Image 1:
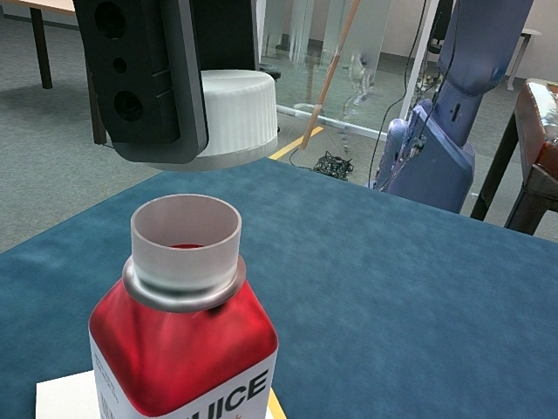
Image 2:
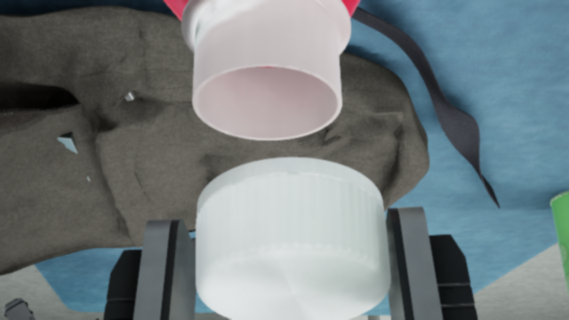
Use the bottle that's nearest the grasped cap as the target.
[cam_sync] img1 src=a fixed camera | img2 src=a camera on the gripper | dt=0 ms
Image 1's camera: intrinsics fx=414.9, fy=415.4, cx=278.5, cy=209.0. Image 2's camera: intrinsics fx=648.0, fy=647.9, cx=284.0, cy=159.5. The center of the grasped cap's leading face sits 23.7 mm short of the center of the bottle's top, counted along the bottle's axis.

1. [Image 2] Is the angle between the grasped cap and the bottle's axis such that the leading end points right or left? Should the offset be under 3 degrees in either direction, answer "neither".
neither
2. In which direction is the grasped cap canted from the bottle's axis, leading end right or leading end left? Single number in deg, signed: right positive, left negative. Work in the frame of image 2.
-1
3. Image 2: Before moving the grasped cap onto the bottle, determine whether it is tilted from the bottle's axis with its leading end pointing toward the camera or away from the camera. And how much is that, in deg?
away, 10 degrees
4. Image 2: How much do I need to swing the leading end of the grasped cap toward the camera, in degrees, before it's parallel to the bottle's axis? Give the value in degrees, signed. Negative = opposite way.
10
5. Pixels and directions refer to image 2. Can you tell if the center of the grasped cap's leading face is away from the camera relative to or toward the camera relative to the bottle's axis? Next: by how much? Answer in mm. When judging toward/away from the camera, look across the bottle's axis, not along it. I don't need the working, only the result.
away, 4.3 mm
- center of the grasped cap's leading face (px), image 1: [209, 147]
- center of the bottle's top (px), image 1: [187, 218]
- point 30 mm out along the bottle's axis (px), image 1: [188, 129]
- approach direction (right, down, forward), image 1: [-0.12, 0.86, 0.50]
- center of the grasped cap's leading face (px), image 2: [290, 210]
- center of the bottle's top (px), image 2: [267, 106]
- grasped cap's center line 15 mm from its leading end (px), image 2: [292, 273]
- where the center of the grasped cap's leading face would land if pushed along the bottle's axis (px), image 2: [288, 115]
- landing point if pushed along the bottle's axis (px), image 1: [206, 214]
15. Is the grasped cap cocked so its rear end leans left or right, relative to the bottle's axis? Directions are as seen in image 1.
left
